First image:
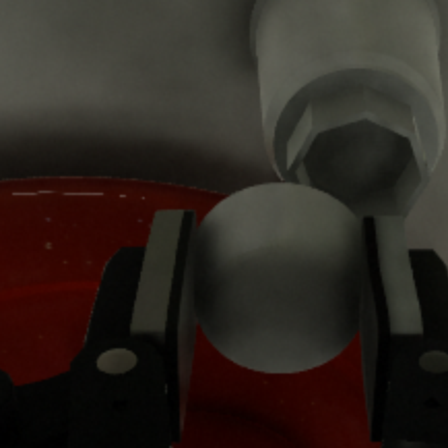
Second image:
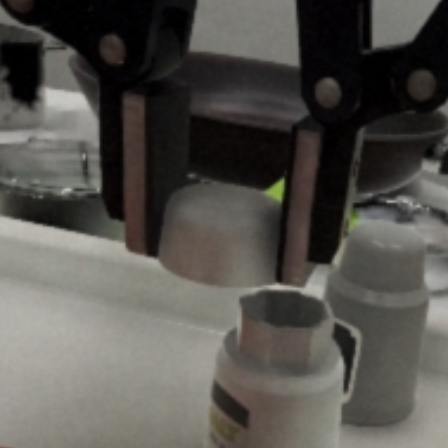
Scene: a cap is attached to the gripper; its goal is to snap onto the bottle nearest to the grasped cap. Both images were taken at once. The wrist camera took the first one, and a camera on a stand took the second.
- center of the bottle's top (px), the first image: x=359, y=176
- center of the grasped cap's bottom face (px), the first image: x=281, y=262
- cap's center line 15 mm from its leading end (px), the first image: x=280, y=311
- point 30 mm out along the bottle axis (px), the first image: x=368, y=269
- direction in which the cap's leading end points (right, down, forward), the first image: [-0.05, -0.54, 0.84]
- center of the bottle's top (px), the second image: x=287, y=308
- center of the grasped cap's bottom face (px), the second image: x=227, y=261
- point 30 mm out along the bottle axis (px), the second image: x=298, y=200
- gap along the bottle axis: 14.2 mm
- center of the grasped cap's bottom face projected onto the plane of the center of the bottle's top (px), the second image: x=224, y=312
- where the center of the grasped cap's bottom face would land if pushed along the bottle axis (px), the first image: x=281, y=219

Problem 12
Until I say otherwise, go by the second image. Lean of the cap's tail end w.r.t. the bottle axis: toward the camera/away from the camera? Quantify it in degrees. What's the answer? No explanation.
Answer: away, 1 degree

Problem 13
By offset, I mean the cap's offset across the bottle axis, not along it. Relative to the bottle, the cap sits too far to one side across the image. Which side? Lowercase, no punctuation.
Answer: left

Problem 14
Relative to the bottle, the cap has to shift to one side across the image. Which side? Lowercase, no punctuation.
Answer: right

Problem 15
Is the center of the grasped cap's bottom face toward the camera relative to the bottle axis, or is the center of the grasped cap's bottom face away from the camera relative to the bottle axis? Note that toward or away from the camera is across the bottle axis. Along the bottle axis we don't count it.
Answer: toward

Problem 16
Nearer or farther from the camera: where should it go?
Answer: farther

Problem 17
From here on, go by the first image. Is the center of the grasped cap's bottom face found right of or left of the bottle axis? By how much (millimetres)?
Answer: left, 14.8 mm
